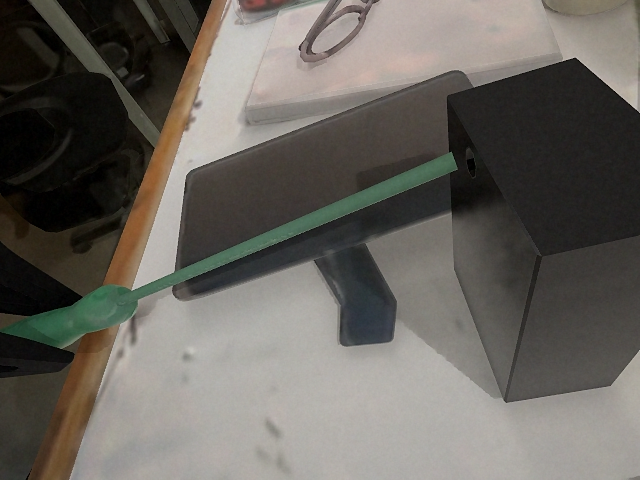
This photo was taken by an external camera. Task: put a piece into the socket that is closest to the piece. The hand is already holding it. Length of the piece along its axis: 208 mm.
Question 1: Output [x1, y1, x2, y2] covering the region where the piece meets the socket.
[370, 100, 530, 260]
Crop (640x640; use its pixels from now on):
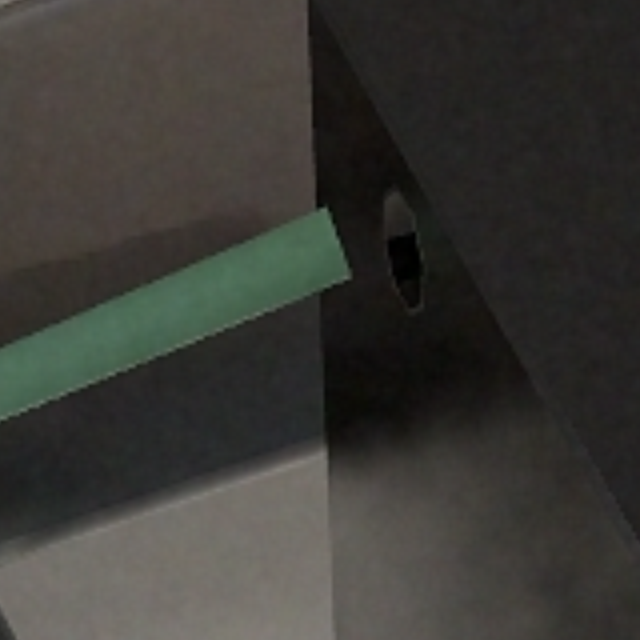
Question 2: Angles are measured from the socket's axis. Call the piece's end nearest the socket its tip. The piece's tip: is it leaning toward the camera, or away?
toward
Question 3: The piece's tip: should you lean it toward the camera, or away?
away
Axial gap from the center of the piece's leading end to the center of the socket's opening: 3.6 mm
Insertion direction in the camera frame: [0.96, -0.24, -0.16]
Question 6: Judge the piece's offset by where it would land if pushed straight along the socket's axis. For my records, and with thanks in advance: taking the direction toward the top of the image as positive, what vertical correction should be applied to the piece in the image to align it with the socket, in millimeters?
-1.7 mm
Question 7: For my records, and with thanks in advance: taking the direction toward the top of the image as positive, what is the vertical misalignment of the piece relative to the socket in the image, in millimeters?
+1.7 mm
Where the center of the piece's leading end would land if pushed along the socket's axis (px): (397, 227)
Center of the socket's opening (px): (403, 253)
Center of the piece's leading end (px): (341, 242)
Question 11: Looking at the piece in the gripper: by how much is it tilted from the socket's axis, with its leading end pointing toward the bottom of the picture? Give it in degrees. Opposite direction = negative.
-8
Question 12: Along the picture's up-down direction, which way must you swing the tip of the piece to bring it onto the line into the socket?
Downward
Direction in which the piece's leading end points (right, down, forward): [0.88, -0.35, -0.33]
